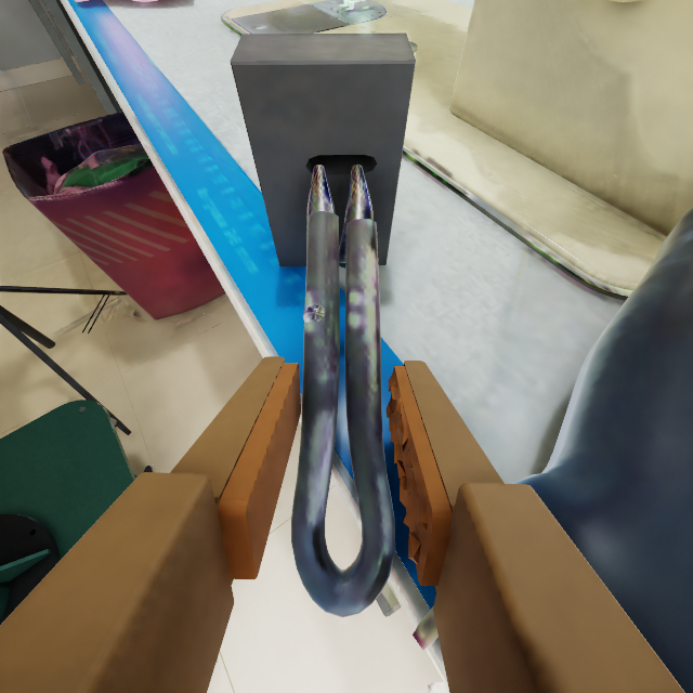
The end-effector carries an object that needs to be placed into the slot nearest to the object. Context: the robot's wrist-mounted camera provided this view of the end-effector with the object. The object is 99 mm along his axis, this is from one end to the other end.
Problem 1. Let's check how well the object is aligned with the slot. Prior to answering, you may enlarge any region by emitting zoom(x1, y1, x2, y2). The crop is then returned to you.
zoom(200, 130, 450, 380)
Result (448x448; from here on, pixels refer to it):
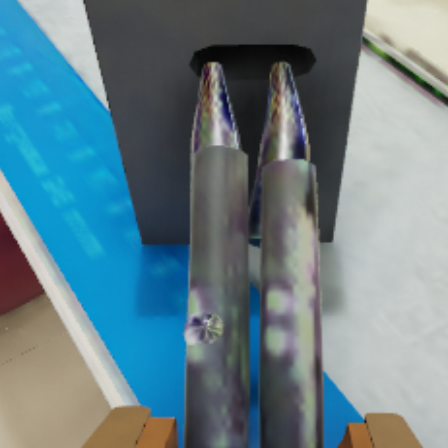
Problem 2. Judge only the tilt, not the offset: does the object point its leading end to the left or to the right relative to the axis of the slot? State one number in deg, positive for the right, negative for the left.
0.7
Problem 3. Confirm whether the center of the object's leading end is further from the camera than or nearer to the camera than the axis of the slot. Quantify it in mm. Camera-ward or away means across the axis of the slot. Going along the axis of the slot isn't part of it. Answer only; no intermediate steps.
nearer, 0.4 mm
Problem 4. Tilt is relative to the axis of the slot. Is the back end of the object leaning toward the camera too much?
No
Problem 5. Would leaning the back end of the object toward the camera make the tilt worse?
No
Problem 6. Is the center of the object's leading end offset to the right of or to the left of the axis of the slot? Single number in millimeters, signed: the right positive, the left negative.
-0.8
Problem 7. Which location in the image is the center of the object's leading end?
(246, 63)
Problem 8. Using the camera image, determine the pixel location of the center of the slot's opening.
(252, 63)
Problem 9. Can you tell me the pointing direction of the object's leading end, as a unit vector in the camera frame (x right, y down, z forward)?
[-0.01, -0.97, 0.23]
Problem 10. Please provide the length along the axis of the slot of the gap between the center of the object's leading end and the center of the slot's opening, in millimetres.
0.8 mm
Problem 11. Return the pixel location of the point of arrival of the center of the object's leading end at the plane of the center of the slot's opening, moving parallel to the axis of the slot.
(246, 60)
